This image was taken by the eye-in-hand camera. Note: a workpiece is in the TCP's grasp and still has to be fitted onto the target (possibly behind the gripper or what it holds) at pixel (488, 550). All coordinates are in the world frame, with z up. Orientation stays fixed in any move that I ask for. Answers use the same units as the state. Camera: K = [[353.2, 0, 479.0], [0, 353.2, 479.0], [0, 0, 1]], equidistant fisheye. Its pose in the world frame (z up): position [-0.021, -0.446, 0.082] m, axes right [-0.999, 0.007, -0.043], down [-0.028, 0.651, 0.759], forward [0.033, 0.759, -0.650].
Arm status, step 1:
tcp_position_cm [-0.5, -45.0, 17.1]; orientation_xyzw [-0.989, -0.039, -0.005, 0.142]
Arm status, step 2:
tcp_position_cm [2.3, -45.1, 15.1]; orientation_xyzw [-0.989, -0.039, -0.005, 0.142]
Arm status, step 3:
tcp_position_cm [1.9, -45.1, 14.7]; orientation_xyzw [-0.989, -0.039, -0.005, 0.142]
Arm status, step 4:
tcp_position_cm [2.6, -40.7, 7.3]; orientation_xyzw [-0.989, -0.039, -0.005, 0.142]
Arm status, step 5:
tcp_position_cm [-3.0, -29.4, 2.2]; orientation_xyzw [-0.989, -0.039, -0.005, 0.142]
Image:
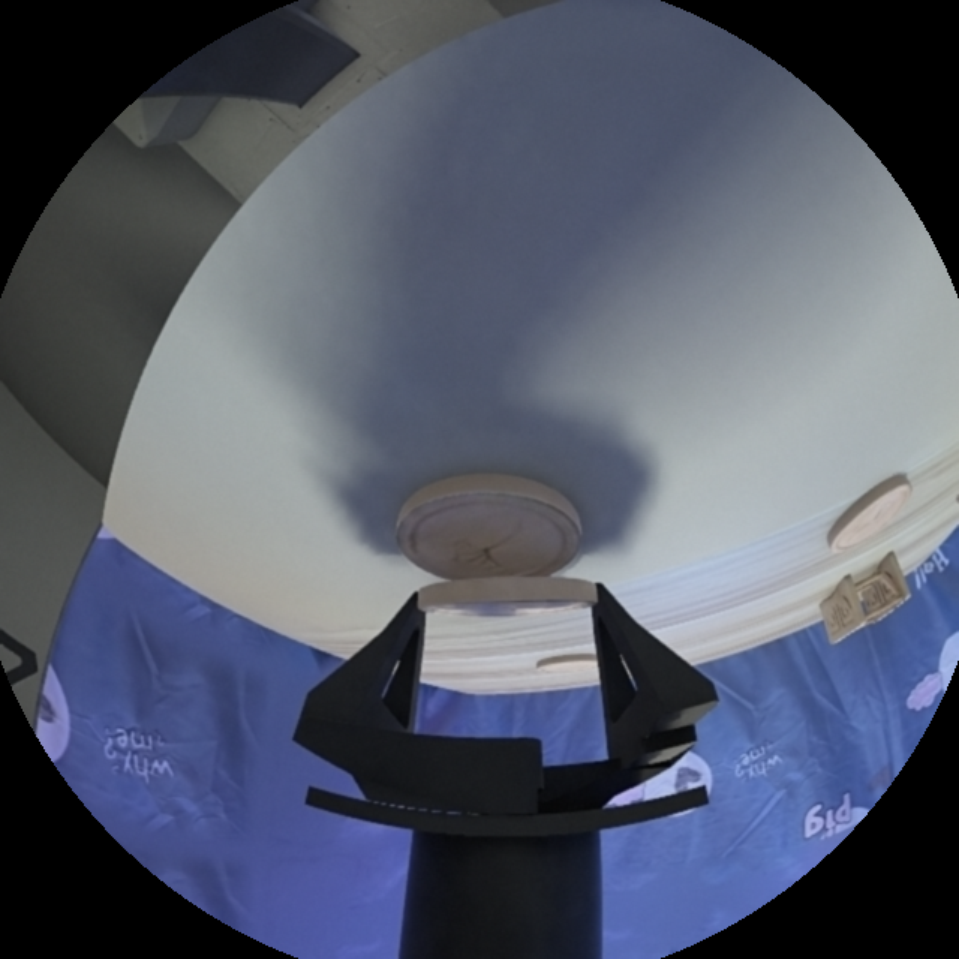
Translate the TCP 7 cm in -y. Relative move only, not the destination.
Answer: [0.0, -7.0, 0.0]
